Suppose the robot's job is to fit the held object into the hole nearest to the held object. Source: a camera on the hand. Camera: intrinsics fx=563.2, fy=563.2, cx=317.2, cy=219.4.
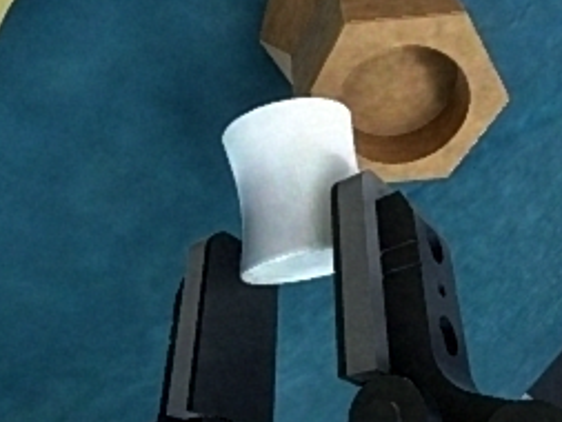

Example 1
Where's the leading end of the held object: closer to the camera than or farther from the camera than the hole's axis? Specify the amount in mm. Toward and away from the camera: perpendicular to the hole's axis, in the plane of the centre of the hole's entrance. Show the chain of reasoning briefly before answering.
Leading end at [287, 130], hole at [401, 109]
Gap along the axis ≈ 8.8 mm
Pushed straight in, it lands at [286, 109]
Its miss has a component of 20.7 px closer to the camera
Scale that way ≈ 3.72 px/mm
Offset = 20.7 / 3.72 = 5.6 mm
=> 5.6 mm closer
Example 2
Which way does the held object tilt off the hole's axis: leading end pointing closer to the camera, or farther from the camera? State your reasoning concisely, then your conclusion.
If it were straight, the held object would be seen about 33° from end-on
It's seen about 66° from end-on
Its tail end leans 66 - 33 = 33° farther from the camera, so its leading end points closer to the camera
=> Closer
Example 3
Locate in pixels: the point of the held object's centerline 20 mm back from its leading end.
[306, 216]
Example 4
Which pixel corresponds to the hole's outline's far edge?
[406, 163]
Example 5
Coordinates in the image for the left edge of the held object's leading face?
[225, 146]
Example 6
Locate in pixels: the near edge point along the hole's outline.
[396, 46]
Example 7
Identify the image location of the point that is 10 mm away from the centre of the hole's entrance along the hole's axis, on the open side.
[409, 133]
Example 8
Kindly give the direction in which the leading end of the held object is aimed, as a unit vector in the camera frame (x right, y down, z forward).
[-0.21, -0.95, 0.25]
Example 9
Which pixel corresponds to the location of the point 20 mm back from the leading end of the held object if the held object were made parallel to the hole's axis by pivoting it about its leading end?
[288, 188]
